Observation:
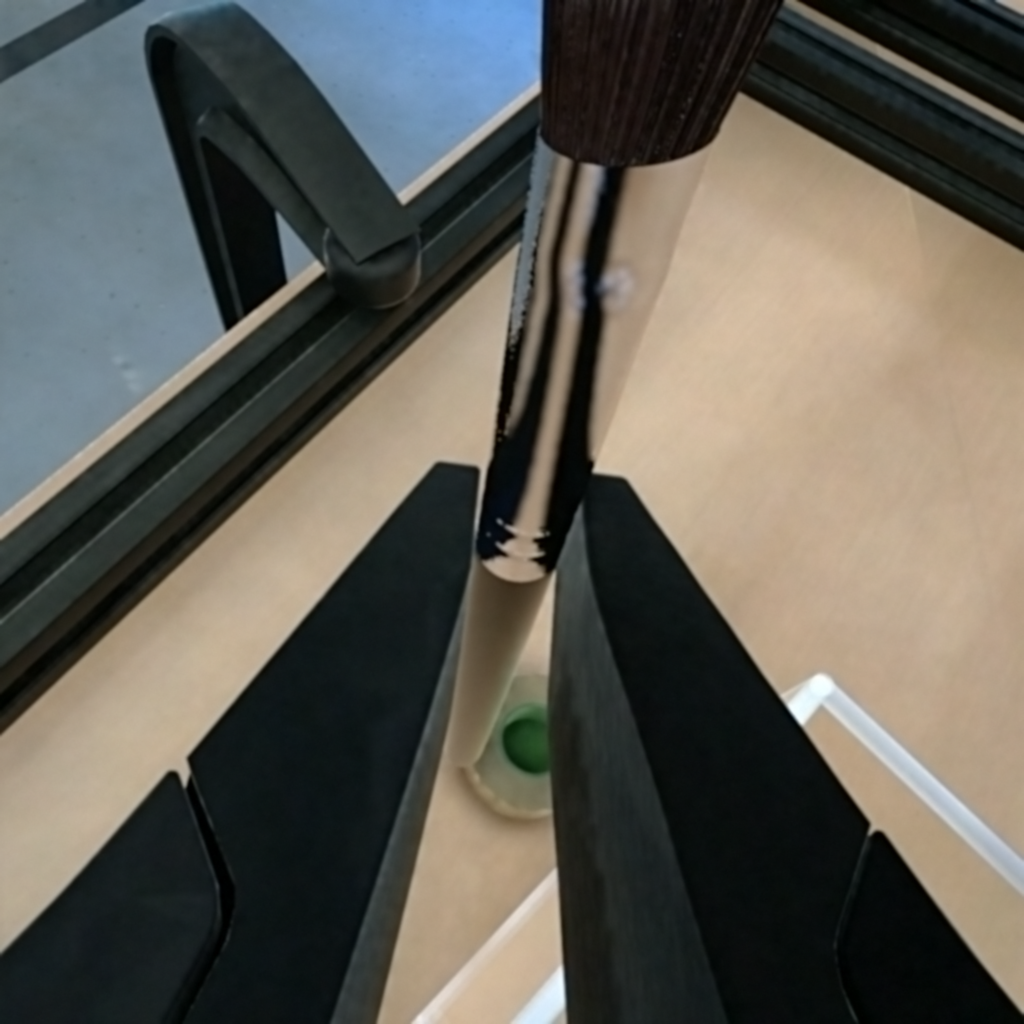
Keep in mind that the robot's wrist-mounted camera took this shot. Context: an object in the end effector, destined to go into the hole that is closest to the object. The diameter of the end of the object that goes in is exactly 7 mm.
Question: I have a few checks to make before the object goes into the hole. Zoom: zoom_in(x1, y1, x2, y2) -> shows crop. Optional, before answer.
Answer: zoom_in(270, 520, 640, 890)
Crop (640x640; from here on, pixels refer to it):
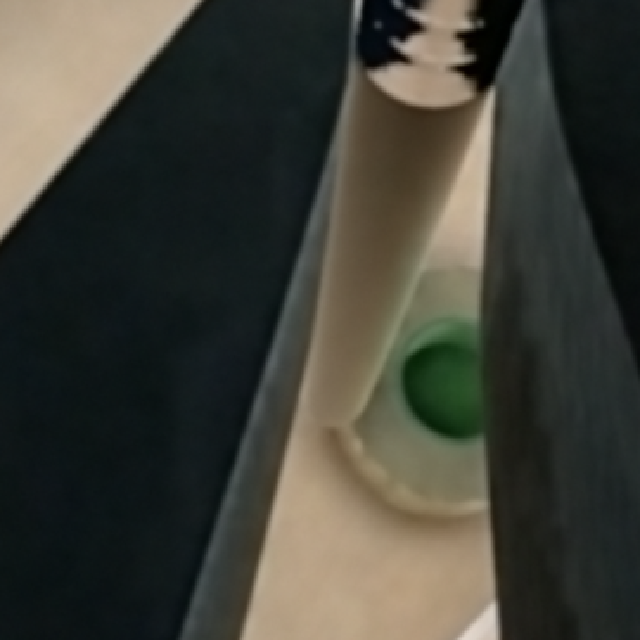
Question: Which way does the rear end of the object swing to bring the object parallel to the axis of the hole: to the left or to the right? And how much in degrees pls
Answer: right, 0.5°
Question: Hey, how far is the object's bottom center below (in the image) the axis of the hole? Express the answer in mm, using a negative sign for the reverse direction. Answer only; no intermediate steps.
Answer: +2.8
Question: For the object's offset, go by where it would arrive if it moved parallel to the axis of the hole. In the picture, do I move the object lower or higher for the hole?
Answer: Move it higher in the picture.
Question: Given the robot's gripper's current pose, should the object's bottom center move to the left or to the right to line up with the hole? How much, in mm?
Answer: right, 13.6 mm
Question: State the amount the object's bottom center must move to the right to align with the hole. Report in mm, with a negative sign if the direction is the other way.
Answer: +13.6
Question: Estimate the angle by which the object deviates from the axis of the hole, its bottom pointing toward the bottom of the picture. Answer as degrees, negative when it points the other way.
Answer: +1.7
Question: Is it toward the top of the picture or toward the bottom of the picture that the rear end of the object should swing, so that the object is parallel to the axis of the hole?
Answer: down
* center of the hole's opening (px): [458, 379]
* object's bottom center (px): [332, 396]
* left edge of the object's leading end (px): [300, 396]
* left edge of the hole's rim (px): [401, 378]
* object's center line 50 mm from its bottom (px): [374, 249]
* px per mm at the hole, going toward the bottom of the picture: 9.5
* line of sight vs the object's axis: 12.2°
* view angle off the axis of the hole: 13.7°
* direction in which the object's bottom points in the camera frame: [-0.11, 0.47, 0.88]
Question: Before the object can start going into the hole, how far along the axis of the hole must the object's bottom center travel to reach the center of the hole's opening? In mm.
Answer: Hard to tell from nearly end-on: probably 0 to 13 mm. A side view would help.
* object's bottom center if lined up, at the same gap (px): [463, 372]
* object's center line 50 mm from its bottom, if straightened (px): [379, 269]
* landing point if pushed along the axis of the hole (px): [330, 403]
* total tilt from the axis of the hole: 1.8°
